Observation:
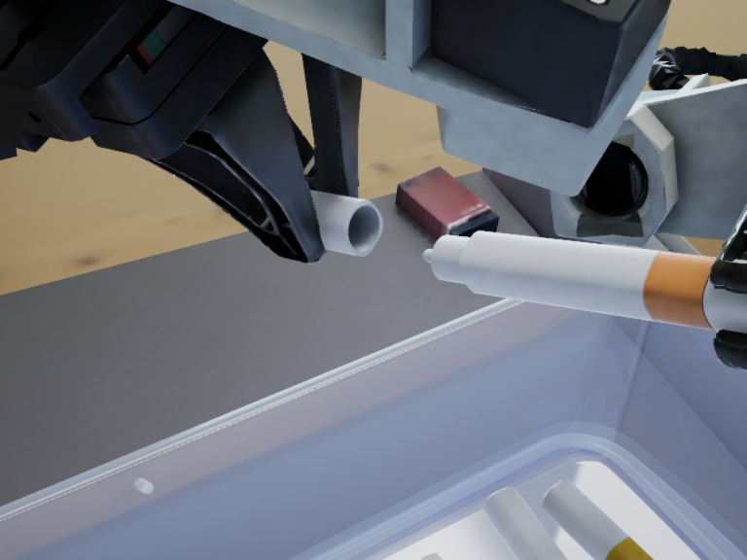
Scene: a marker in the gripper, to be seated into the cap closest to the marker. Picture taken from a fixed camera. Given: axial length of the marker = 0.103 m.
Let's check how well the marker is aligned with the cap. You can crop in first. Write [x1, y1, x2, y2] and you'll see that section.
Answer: [260, 70, 600, 410]
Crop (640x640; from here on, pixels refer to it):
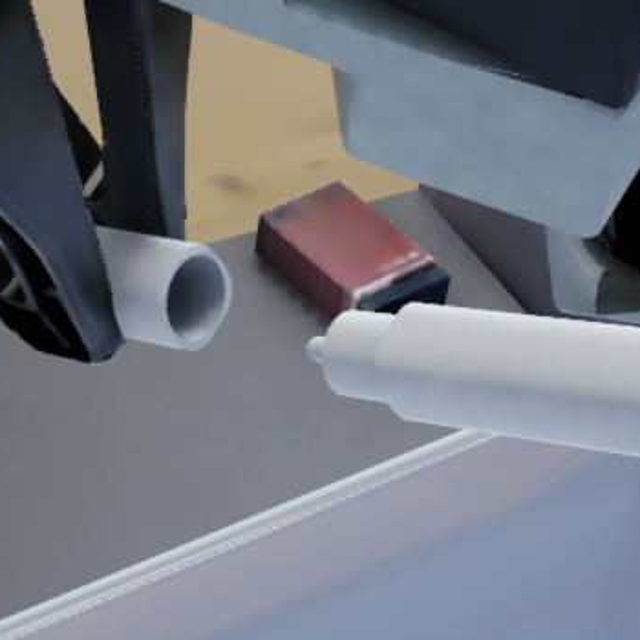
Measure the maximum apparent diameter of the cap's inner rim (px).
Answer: 87 px
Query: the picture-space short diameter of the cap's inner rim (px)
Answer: 57 px
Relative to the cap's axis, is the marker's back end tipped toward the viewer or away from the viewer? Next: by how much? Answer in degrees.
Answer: toward, 2°
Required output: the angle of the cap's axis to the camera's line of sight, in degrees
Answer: 49°
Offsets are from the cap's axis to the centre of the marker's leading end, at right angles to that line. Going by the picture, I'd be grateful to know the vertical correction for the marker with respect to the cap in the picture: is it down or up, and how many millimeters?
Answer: Up, 3.2 mm
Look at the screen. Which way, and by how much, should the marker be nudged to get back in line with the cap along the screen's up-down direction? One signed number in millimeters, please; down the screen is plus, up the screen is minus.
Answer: -3.2 mm
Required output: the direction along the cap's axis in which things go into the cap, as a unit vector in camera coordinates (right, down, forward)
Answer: [-0.74, -0.18, 0.65]
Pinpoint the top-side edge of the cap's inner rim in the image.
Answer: (205, 255)
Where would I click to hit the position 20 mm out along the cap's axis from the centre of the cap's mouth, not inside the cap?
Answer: (317, 322)
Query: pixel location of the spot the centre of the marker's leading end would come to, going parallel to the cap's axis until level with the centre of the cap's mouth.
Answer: (188, 322)
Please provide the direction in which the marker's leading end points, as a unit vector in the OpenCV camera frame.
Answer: [-0.73, -0.12, 0.67]
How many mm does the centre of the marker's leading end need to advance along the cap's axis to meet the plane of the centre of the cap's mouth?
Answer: 20.0 mm
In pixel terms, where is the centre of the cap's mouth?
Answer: (196, 298)
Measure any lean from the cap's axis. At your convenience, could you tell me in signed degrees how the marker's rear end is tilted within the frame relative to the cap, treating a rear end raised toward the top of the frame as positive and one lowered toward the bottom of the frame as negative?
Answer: +3°
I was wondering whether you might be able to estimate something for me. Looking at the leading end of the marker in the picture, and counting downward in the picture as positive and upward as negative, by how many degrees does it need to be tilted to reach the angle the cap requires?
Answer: -3°
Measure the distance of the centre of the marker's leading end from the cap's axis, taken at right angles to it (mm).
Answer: 3.2 mm
